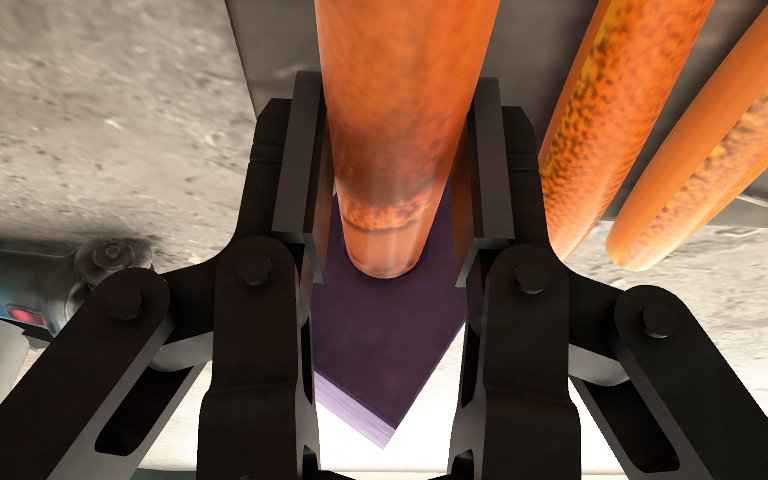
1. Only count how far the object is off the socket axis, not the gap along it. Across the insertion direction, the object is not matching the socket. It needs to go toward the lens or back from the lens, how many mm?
Back from the lens, 4.1 mm.
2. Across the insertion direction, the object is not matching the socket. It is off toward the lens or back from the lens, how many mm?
Toward the lens, 4.1 mm.
